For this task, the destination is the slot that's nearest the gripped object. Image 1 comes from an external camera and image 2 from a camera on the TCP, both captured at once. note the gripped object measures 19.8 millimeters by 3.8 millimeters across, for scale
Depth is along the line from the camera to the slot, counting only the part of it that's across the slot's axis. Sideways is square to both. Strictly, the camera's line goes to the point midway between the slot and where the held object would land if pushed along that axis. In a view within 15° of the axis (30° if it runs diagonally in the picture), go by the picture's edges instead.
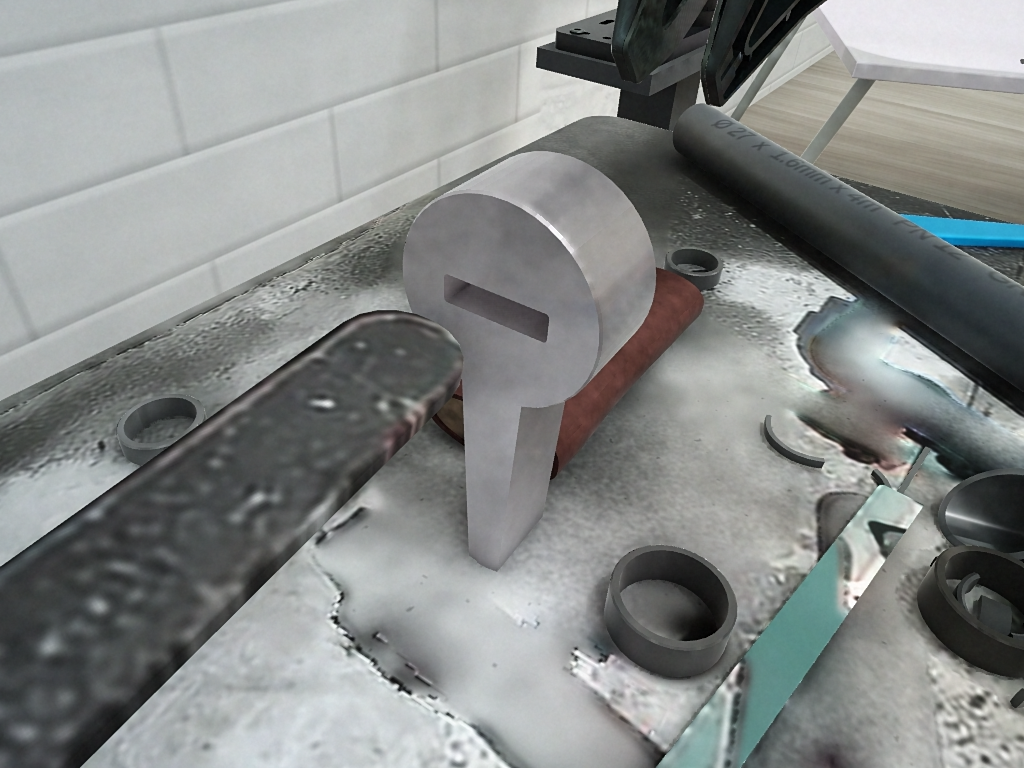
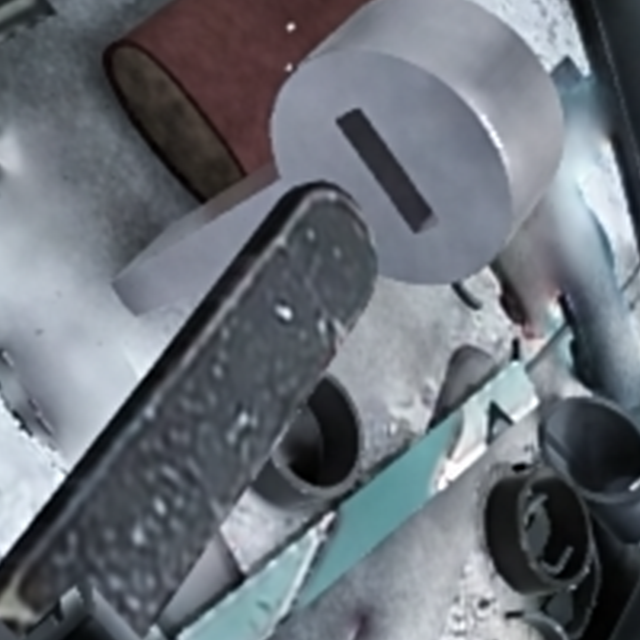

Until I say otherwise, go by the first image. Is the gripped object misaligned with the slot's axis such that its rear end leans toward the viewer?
yes
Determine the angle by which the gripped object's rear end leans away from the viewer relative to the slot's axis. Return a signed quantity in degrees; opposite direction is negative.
-4
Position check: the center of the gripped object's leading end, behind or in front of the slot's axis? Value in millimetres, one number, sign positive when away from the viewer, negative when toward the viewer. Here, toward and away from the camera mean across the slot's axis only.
-2.4
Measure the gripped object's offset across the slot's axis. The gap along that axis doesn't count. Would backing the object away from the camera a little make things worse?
No
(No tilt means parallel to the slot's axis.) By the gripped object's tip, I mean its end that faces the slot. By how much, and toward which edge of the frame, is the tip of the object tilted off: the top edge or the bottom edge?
2° toward the top edge
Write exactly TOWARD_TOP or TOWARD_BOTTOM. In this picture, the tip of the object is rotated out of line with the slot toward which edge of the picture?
TOWARD_TOP
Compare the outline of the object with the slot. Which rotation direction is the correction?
Counterclockwise
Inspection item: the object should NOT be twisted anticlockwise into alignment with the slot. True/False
False
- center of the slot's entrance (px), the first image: x=494, y=307
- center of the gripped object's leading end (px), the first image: x=433, y=329
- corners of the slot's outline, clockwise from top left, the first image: x=443, y=273, x=549, y=315, x=546, y=343, x=443, y=300
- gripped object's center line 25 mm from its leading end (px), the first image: x=329, y=415
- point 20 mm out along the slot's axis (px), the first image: x=422, y=363
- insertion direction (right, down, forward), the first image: [0.54, -0.51, 0.67]
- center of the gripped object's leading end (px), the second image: x=353, y=211
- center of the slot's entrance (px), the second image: x=387, y=171
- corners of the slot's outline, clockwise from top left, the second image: x=333, y=120, x=358, y=106, x=441, y=223, x=414, y=235
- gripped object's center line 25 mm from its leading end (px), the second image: x=277, y=319
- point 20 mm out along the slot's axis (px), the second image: x=325, y=240
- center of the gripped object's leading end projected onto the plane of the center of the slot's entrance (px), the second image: x=402, y=157
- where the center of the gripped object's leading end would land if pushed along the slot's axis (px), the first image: x=490, y=286
